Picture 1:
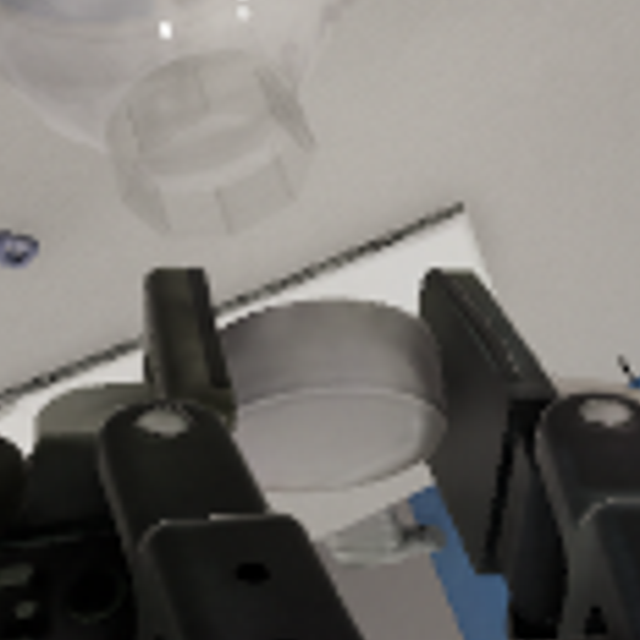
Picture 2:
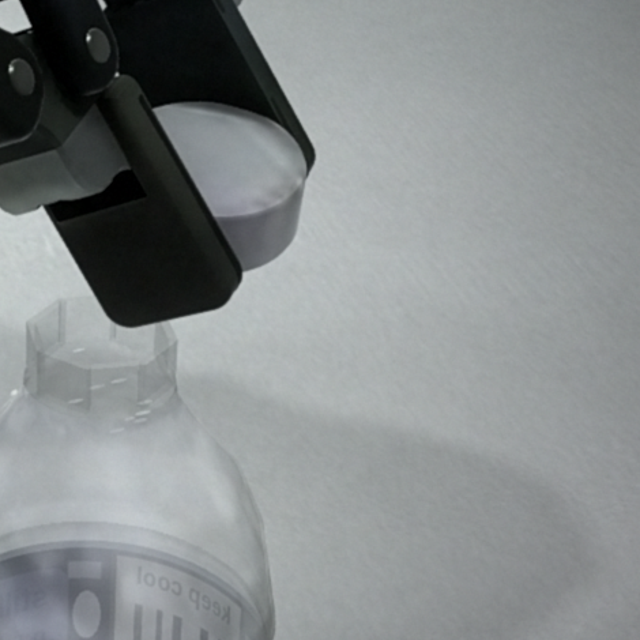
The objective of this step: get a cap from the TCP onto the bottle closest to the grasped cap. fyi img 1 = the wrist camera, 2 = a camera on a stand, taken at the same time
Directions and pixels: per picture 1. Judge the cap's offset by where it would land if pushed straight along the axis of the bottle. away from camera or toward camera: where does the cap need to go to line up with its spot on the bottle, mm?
toward camera, 14.8 mm

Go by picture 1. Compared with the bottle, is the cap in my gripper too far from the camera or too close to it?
It's too far from the camera.

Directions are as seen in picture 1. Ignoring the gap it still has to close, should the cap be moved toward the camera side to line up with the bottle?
Yes

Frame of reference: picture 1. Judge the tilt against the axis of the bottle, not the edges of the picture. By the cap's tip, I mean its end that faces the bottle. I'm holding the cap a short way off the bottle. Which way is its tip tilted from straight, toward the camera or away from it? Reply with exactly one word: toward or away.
toward

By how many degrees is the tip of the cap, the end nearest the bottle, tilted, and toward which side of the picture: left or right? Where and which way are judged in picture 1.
10.9° to the right

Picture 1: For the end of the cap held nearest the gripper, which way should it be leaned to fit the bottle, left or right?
right

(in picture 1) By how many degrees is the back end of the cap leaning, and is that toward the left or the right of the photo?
10.9°, toward the left.

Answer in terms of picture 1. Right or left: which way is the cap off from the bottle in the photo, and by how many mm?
Right, 4.0 mm
